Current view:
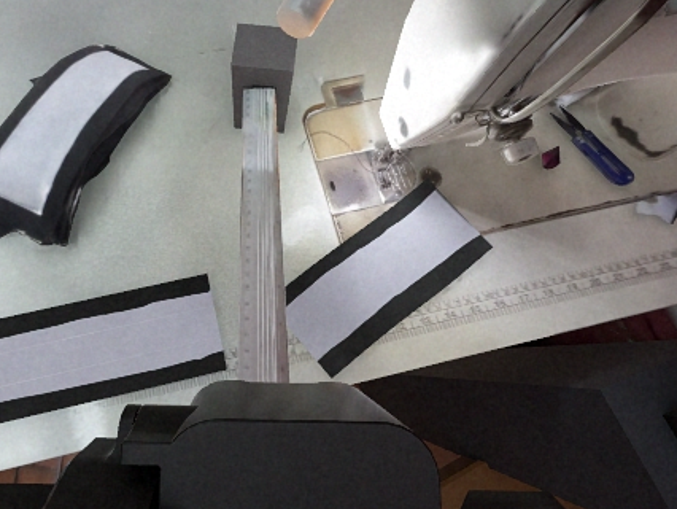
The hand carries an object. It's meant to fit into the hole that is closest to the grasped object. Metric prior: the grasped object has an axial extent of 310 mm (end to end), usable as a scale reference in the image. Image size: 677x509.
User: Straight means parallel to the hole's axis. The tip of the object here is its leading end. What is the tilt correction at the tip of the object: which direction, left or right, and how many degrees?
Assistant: Right, 5°
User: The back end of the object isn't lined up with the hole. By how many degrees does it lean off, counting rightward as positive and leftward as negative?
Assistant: +5°
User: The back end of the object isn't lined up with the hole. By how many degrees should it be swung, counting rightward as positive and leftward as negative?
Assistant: -5°
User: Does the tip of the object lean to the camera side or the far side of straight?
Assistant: It leans to the far side, by 14°.
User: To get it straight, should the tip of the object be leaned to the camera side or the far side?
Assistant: Lean it 14° to the camera side.
